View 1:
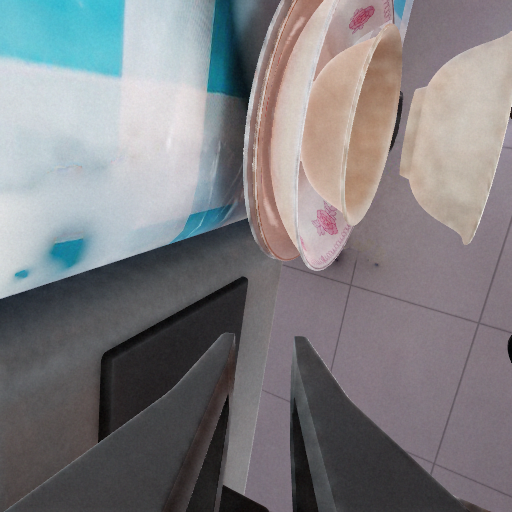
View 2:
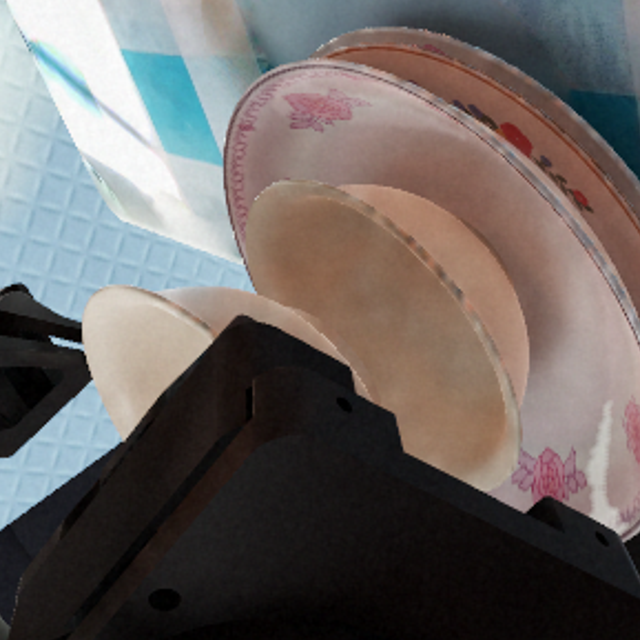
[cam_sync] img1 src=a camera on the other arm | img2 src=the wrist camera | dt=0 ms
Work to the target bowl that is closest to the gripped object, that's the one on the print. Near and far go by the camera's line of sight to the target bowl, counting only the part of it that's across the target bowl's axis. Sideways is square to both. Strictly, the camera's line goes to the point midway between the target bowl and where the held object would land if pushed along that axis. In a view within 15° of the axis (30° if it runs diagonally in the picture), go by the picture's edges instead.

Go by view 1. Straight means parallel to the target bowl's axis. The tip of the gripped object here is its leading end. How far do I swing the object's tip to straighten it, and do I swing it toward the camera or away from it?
5°, away from the camera
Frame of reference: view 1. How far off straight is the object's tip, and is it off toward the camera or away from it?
5°, toward the camera
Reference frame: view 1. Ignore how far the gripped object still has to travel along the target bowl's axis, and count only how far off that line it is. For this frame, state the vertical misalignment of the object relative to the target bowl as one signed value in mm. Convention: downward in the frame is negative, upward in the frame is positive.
+1.1 mm
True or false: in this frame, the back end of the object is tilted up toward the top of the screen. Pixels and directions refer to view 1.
True
